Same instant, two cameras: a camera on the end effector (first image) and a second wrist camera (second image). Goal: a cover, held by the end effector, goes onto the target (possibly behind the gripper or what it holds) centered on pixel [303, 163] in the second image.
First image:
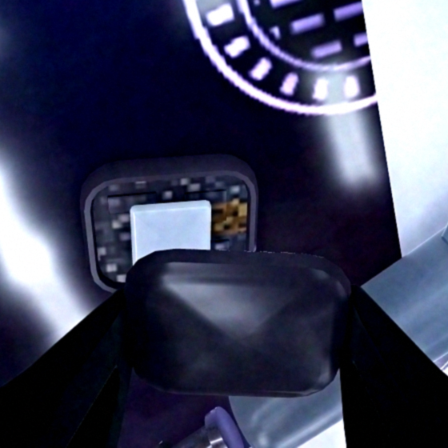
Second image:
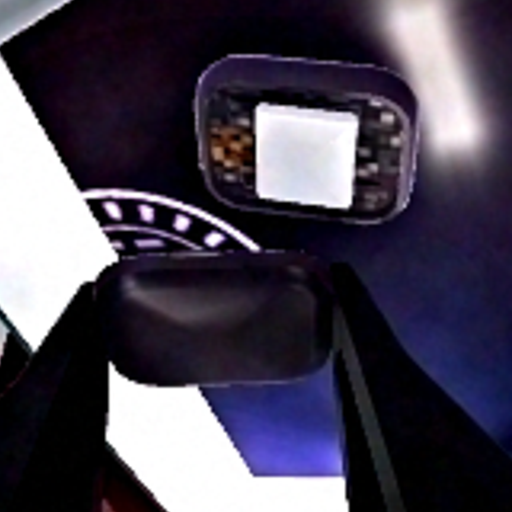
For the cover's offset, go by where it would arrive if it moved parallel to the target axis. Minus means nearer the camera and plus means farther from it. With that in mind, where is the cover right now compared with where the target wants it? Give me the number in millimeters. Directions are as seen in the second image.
+9.2 mm

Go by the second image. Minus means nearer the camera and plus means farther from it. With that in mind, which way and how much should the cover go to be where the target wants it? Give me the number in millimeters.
-9.2 mm

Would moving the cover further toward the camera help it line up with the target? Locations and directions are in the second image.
Yes

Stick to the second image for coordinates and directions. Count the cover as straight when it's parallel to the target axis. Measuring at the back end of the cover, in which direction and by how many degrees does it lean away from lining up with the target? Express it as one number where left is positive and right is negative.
-13°

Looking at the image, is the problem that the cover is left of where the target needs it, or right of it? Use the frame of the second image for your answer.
It's left of it.

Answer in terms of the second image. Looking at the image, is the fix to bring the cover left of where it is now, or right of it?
The fix is to bring it right.

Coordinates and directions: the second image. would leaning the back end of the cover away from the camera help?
yes

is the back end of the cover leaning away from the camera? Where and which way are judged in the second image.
no

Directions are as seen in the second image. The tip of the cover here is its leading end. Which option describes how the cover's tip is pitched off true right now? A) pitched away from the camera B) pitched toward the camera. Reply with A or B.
A
